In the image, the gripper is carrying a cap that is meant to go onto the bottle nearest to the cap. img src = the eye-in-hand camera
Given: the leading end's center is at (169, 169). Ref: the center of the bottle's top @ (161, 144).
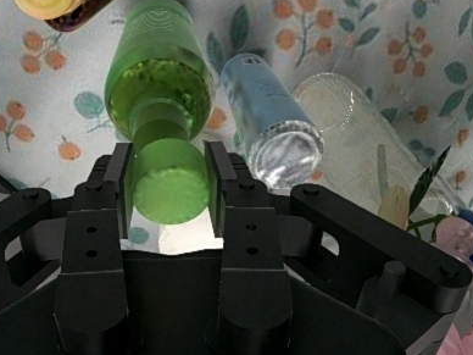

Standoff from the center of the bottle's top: 23.4 mm
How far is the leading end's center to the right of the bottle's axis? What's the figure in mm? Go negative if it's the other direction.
3.2
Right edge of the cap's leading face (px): (206, 167)
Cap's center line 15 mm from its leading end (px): (171, 193)
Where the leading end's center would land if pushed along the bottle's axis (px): (167, 139)
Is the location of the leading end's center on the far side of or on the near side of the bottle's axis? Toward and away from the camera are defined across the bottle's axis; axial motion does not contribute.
Near side
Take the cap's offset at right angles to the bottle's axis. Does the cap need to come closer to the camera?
No.
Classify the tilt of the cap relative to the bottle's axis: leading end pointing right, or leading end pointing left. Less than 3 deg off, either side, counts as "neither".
neither
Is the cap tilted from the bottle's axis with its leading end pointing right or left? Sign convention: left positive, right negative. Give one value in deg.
1
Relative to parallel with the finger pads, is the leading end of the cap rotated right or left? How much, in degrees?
Left, 2 deg
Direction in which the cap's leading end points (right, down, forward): [-0.06, -0.42, 0.91]
